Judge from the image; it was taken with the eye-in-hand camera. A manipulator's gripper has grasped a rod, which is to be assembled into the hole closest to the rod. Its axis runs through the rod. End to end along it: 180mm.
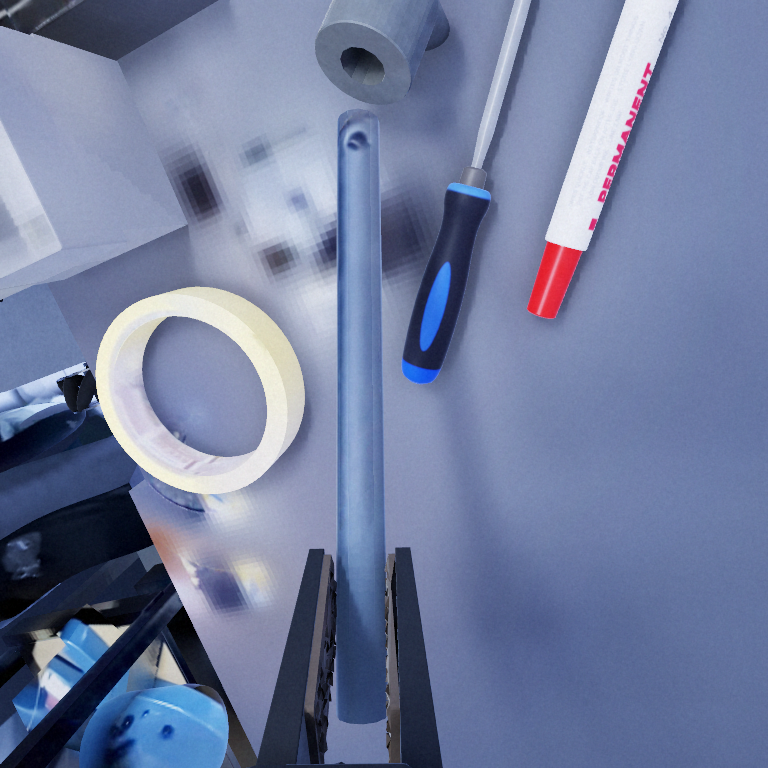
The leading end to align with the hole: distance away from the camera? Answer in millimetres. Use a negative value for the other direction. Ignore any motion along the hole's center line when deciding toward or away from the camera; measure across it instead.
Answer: -3
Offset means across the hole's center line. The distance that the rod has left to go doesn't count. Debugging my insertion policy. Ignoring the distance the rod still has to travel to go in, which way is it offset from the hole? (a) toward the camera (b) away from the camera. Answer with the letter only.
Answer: b
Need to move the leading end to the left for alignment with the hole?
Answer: yes
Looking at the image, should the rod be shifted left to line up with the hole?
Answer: Yes
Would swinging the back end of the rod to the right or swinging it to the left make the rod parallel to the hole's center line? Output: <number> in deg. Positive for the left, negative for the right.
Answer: 19.3
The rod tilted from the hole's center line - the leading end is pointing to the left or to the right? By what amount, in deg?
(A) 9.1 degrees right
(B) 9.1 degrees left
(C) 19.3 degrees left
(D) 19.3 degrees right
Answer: C
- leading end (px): [358, 122]
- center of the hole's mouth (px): [362, 66]
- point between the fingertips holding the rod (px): [361, 585]
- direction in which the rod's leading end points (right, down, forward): [-0.01, -0.98, 0.19]
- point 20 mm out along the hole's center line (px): [342, 116]
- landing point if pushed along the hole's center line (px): [375, 80]
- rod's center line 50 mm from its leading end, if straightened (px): [305, 254]
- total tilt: 19.9 degrees
